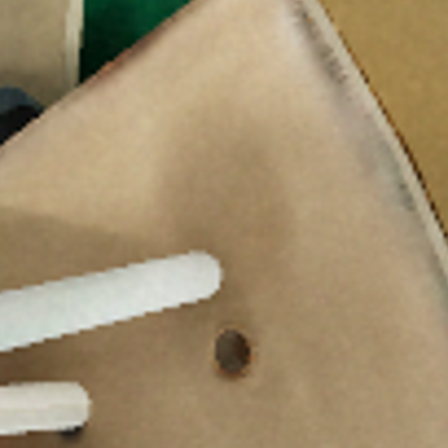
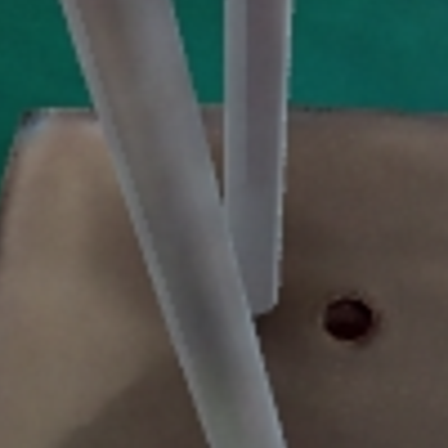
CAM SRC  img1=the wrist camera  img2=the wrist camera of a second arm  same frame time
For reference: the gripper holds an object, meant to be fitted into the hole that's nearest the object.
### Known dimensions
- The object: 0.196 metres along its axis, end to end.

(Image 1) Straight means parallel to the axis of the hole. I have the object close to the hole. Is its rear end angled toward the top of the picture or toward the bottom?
Bottom
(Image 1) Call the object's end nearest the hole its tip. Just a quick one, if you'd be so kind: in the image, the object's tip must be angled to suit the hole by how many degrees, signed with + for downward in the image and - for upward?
+3.9°
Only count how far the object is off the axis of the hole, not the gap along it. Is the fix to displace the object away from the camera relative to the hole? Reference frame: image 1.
No
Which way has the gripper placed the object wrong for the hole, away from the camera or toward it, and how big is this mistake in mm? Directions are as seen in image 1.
Away from the camera, 1.8 mm.
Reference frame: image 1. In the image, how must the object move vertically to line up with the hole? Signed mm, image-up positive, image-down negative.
-8.4 mm
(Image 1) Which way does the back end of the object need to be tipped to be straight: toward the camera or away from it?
The back end needs to be tipped away from the camera.
